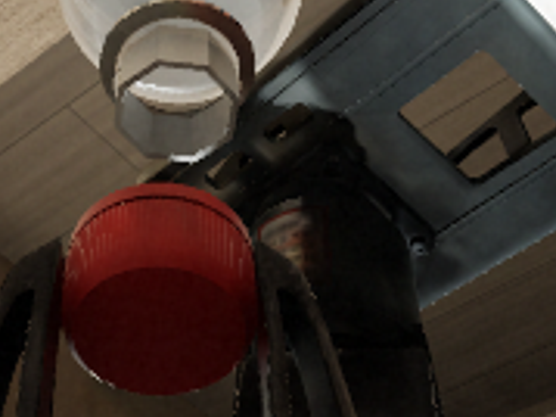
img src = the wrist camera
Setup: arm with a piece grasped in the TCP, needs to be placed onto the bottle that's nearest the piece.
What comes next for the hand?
Tilt the piece's back end 4 degrees away from the camera, pivoting on its leading end. Move the piece 2 mm right and 6 mm toward the camera. Then push it straight on.
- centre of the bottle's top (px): (175, 113)
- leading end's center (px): (160, 257)
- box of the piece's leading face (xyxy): [69, 182, 252, 325]
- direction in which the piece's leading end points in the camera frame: [0.01, -0.45, 0.89]
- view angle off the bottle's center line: 36 degrees
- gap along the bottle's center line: 33 mm
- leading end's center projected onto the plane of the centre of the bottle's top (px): (166, 136)
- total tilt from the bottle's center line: 5 degrees
